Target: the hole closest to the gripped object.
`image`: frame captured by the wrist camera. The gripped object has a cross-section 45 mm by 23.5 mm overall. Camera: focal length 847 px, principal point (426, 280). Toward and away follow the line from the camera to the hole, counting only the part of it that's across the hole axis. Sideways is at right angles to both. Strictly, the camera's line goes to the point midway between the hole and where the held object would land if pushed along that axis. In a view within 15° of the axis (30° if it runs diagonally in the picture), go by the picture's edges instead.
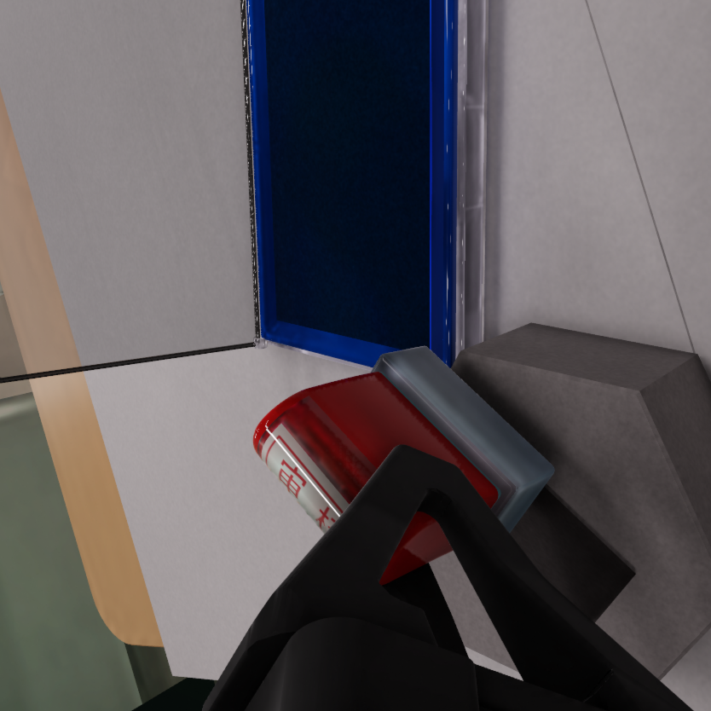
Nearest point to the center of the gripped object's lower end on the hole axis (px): (511, 552)
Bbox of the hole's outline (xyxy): [450, 432, 638, 635]
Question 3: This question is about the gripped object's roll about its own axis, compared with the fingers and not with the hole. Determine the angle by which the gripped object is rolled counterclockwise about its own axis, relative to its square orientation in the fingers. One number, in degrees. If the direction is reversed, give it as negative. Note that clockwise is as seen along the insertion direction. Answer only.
-0.4
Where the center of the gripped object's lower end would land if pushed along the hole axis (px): (491, 424)
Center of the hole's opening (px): (537, 532)
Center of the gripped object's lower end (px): (463, 439)
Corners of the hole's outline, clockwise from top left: (492, 432), (638, 571), (584, 635), (450, 498)
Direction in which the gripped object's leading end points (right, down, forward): [0.58, -0.05, 0.82]
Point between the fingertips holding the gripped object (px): (407, 499)
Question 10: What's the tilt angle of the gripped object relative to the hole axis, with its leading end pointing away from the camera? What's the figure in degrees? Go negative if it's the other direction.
6.8
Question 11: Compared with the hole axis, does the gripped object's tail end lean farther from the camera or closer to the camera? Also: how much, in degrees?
Closer, 6.8°
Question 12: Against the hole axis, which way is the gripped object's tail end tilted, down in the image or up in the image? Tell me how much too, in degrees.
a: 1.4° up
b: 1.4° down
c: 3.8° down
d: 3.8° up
d
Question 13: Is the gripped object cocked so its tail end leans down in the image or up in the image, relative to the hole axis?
Up
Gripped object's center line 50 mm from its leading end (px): (325, 490)
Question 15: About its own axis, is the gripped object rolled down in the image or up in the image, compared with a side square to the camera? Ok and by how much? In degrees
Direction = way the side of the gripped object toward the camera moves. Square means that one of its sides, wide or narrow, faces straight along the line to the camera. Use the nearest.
Up, 30.3°
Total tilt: 7.8°
